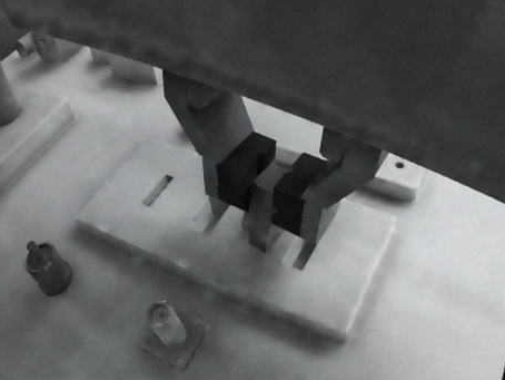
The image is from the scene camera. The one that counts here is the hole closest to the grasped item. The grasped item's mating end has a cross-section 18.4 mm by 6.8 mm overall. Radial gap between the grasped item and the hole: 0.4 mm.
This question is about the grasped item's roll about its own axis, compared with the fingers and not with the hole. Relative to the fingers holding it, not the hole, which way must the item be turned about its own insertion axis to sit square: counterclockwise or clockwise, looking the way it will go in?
Counterclockwise
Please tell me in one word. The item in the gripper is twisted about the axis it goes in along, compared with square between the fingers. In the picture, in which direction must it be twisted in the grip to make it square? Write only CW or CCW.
CCW
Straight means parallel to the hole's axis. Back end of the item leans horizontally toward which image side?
Right
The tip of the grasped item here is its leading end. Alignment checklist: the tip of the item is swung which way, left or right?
left
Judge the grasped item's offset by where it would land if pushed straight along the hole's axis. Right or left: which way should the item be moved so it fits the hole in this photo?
right
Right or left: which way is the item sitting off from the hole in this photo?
left
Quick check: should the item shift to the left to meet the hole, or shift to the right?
It should shift to the right.
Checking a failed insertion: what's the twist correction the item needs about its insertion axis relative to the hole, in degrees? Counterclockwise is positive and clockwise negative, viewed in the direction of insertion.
8°
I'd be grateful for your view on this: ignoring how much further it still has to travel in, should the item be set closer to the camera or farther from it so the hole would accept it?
closer
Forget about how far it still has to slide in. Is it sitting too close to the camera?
No
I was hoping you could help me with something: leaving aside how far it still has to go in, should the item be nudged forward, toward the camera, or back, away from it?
forward
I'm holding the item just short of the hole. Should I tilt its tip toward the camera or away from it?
Toward the camera.
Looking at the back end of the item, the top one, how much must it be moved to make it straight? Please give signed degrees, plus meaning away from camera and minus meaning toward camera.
+5°
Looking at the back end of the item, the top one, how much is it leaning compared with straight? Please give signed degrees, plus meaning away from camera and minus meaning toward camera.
-5°
